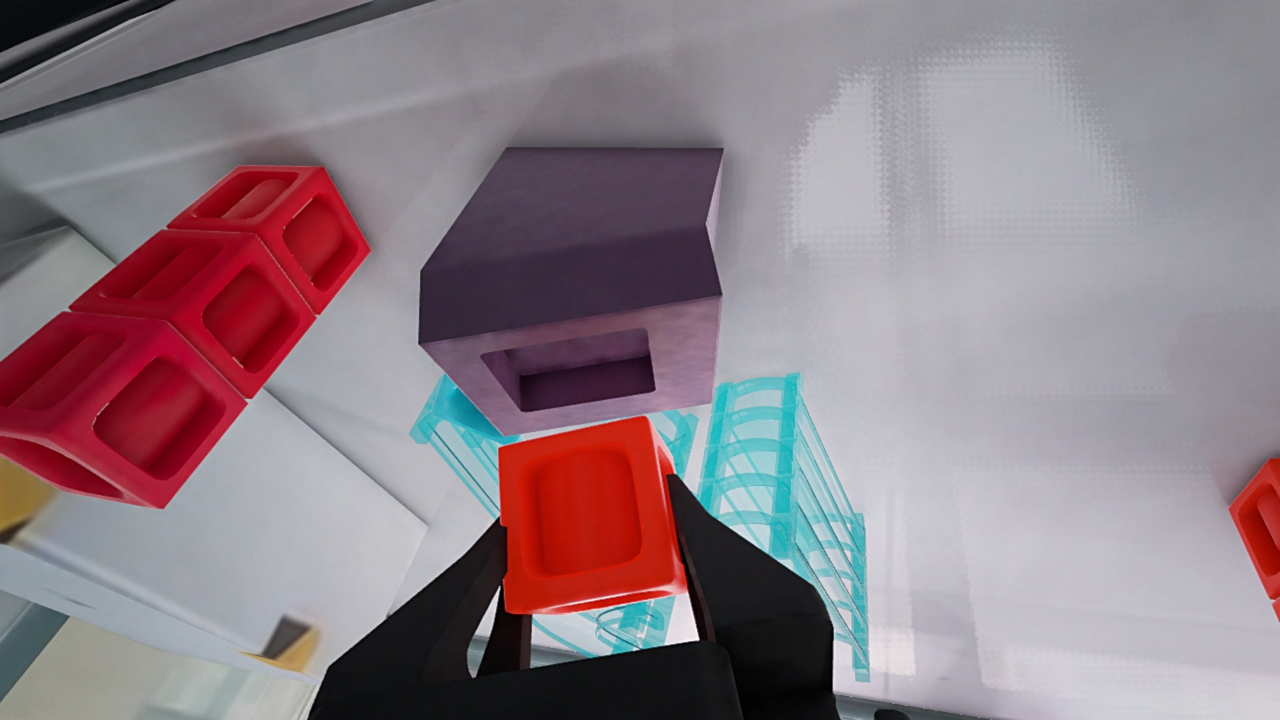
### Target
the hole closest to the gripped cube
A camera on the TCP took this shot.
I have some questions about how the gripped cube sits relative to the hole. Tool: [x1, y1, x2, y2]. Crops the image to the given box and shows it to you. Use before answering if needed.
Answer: [330, 220, 770, 660]
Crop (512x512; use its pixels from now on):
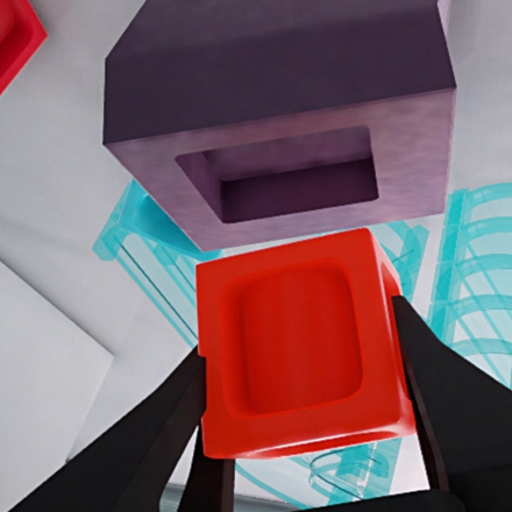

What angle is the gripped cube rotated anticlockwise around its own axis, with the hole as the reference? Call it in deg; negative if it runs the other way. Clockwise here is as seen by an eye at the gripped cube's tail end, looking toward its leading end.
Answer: 7

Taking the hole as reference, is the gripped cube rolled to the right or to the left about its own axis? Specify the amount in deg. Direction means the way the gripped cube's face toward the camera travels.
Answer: 7 degrees left

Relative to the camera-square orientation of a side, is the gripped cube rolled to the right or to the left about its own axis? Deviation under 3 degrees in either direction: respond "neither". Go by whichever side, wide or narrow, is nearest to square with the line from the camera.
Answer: left

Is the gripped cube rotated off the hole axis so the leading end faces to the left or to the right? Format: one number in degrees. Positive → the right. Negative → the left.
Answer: -1

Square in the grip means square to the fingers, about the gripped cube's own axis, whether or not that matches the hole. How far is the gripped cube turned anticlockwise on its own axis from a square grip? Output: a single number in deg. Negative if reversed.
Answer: 7

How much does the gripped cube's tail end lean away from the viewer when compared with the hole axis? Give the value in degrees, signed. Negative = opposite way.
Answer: 0

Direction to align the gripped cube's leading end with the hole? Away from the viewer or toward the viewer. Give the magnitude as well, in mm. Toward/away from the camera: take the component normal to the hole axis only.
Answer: 2 mm toward

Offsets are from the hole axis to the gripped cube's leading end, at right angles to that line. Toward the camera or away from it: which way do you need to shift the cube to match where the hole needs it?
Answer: Toward
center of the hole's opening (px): [287, 180]
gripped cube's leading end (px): [304, 266]
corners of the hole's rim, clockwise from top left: [171, 155], [368, 123], [379, 199], [223, 225]
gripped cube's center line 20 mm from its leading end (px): [313, 342]
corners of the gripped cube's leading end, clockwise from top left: [191, 261], [368, 222], [398, 271], [254, 301]
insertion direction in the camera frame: [-0.14, -0.89, 0.43]
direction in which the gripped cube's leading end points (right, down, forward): [-0.15, -0.89, 0.43]
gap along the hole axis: 25 mm
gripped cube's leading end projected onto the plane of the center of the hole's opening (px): [295, 183]
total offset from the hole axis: 3 mm
